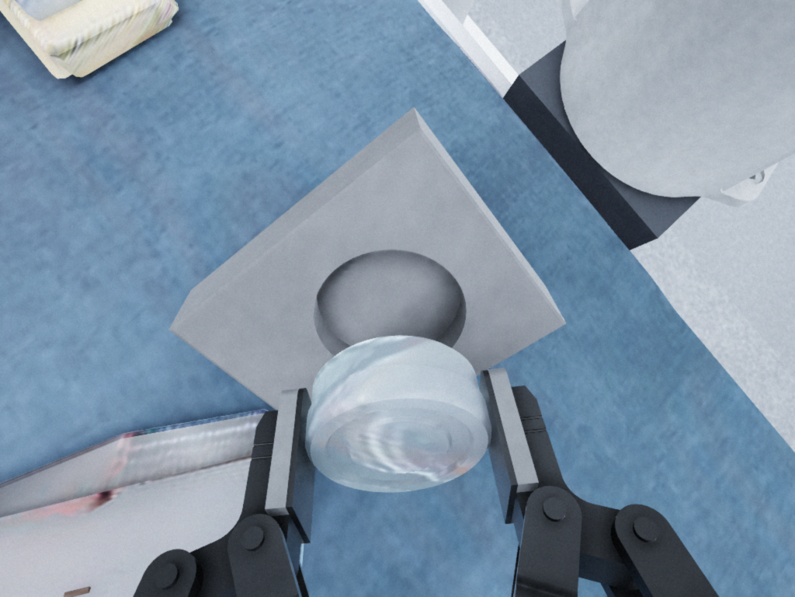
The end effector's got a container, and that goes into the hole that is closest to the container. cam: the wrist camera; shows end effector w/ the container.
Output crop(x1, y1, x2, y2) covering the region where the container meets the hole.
crop(200, 140, 560, 500)
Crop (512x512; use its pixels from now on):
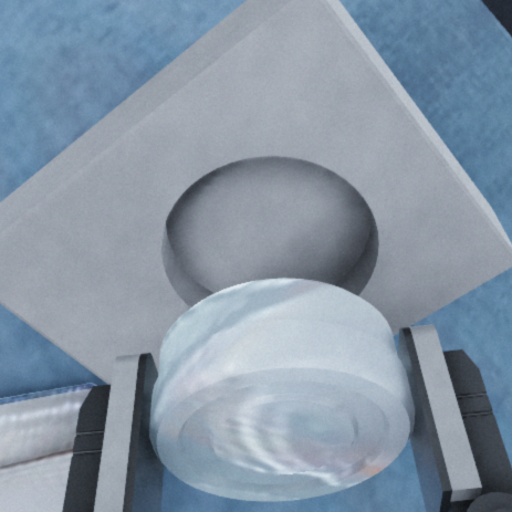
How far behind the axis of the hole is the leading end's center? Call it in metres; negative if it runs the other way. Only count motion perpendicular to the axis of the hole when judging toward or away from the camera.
+0.0005
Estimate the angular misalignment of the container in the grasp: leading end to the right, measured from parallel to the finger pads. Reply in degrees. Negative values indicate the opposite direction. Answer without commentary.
-0.1
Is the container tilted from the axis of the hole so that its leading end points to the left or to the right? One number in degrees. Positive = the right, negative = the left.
-1.0
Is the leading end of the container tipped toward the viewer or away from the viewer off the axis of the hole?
toward
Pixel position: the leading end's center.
[277, 352]
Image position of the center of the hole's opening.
[270, 252]
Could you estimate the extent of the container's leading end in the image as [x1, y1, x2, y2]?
[162, 274, 390, 414]
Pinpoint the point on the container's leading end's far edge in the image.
[280, 414]
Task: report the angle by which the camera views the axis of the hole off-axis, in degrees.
35.4
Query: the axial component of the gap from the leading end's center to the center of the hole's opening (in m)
0.0372
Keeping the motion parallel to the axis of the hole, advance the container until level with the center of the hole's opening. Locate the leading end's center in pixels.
[271, 254]
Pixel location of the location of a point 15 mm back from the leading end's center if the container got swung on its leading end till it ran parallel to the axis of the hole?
[280, 403]
